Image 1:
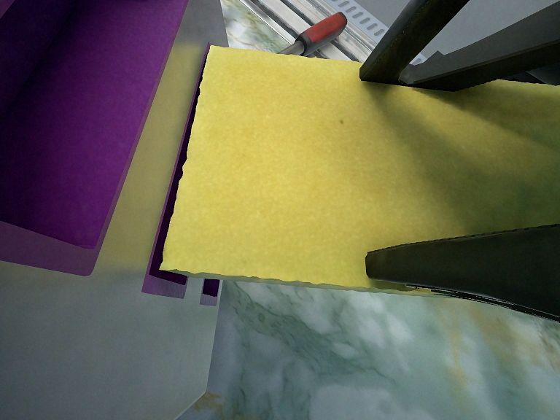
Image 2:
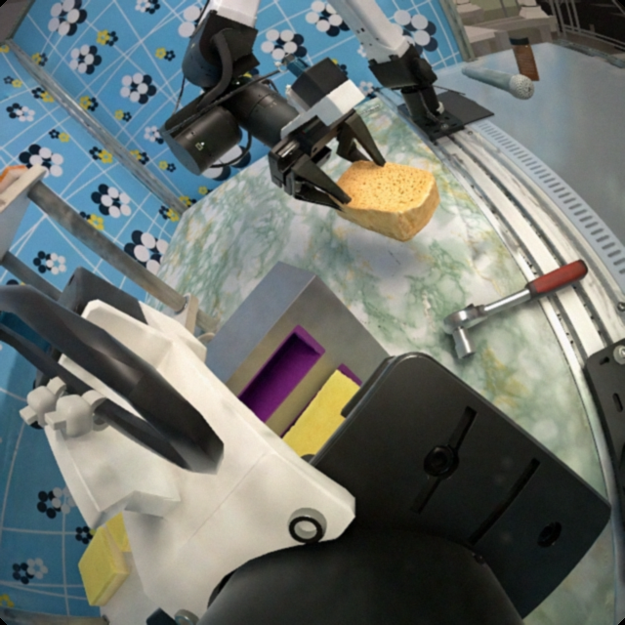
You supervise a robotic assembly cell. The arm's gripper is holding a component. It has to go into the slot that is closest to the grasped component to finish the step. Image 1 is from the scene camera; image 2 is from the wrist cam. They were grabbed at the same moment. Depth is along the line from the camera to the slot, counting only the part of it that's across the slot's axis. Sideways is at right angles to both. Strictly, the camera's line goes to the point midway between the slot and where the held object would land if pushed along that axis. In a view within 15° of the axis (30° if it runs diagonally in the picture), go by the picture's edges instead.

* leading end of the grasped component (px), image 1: [197, 157]
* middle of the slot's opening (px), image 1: [196, 163]
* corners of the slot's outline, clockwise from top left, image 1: [207, 50], [222, 105], [185, 287], [147, 273]
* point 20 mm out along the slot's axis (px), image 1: [261, 166]
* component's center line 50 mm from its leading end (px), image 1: [361, 173]
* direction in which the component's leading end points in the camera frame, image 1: [-1.00, -0.09, -0.03]
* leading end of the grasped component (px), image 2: [310, 420]
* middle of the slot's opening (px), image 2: [311, 421]
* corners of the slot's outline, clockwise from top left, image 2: [338, 368], [358, 385], [287, 467], [261, 457]
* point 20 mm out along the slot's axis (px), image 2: [328, 441]
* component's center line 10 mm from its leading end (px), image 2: [319, 430]
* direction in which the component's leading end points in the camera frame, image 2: [-0.52, -0.32, 0.79]
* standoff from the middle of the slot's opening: 0.7 mm
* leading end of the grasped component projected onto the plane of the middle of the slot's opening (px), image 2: [310, 419]
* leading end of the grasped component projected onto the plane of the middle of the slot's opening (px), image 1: [194, 157]
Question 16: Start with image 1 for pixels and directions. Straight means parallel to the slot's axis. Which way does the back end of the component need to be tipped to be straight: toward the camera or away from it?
The back end needs to be tipped toward the camera.
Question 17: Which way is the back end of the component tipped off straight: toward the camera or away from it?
The back end is tipped away from the camera.
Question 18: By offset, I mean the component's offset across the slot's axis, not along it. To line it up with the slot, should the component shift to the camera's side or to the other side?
the other side
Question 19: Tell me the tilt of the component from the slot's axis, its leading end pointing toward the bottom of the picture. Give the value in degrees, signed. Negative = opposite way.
-2
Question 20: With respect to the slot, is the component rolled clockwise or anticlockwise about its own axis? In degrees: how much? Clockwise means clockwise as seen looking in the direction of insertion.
anticlockwise, 3°
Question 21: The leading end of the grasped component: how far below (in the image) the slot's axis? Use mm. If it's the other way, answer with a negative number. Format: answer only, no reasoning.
-1.6
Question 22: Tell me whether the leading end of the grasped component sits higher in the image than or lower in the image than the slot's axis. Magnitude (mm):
higher, 1.6 mm
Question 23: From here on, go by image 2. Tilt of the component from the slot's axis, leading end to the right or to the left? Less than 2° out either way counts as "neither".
neither
